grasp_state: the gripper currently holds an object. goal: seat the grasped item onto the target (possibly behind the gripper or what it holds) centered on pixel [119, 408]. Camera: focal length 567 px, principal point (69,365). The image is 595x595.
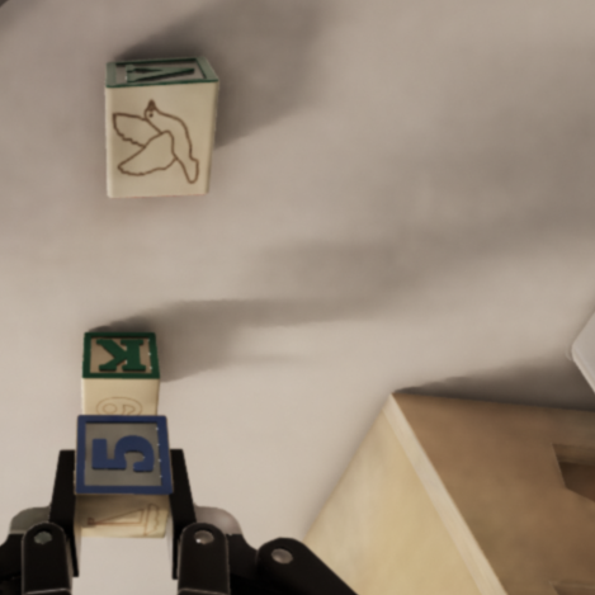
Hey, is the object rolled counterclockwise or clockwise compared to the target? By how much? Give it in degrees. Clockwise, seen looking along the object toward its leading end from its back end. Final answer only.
0°

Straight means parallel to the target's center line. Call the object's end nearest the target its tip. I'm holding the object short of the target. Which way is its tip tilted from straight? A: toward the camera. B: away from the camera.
A

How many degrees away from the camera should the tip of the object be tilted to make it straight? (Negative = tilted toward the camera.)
10°

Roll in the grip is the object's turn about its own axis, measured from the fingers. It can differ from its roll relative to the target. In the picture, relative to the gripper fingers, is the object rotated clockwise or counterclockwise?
It's rotated clockwise.

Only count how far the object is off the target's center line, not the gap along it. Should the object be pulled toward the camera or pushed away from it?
pushed

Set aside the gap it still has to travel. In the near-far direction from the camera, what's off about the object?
It's too near the camera.

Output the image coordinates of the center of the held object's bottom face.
(120,439)

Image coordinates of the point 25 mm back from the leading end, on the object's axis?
(122,505)

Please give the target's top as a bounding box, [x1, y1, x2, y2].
[80, 377, 161, 436]

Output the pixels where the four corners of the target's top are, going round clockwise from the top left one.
(80,377), (161,378), (155,436), (82,435)

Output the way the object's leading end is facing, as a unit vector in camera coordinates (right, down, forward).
[0.04, -0.76, 0.65]

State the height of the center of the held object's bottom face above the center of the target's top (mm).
23.4 mm

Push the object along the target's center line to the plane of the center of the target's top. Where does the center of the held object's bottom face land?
(119,394)

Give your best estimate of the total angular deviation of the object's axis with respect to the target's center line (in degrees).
10°

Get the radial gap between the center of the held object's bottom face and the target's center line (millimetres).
7.1 mm
